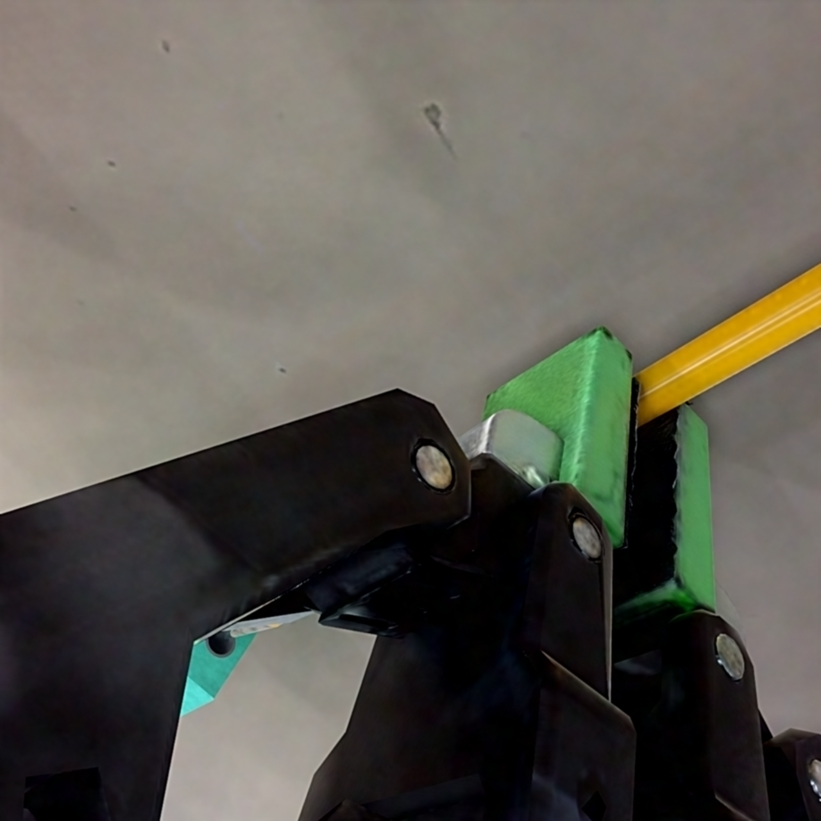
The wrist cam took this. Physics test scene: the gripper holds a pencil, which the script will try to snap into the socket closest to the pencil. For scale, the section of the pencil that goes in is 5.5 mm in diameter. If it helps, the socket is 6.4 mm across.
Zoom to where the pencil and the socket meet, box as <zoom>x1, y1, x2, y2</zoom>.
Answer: <zoom>170, 600, 270, 700</zoom>
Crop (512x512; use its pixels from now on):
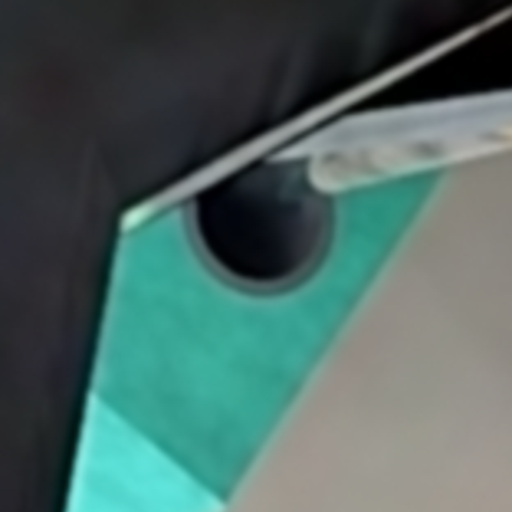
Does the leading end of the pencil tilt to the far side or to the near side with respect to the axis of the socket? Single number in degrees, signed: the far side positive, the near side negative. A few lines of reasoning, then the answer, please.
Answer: Leading end at (282, 197)
10 mm back along its center line: (399, 130)
If it were straight, that would be at (387, 135)
The difference has a component of 12.9 px to the far side
At about 19.97 px/mm, that's 12.9 / 19.97 = 0.6 mm
Its rear end leans asin(0.6 / 10) = 3° that way, so its leading end points to the near side
So: -3
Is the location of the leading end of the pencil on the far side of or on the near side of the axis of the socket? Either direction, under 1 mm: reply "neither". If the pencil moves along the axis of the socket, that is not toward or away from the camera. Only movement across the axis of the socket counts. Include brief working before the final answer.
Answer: Leading end at (282, 197), socket at (259, 212)
Gap along the axis ≈ 2.9 mm
Pushed straight in, it lands at (253, 214)
Its miss has a component of 6.2 px to the near side
Scale that way ≈ 19.73 px/mm
Offset = 6.2 / 19.73 = 0.3 mm
So: neither
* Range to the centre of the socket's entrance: 21.8 cm
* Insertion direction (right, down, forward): [-0.60, 0.44, 0.66]
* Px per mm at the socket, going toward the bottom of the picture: 21.9
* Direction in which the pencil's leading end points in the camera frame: [-0.64, 0.45, 0.62]
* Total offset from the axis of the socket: 0.3 mm
